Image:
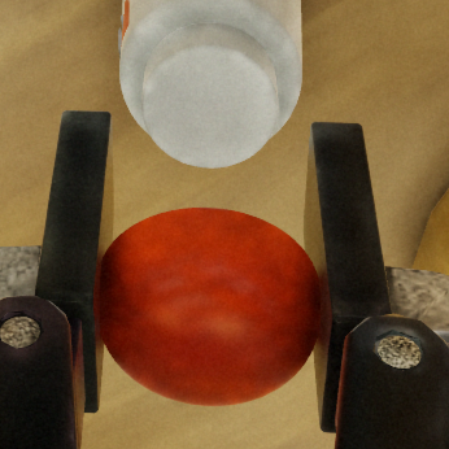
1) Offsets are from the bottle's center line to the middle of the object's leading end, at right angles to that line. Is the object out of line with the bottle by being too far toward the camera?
No
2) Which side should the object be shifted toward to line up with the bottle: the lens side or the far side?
the lens side
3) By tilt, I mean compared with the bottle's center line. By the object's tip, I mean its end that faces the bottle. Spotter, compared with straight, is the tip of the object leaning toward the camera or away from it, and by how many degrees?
Toward the camera, 13°
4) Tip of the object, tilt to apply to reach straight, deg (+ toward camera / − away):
-13°
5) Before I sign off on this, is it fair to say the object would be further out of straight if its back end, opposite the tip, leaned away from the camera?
Yes
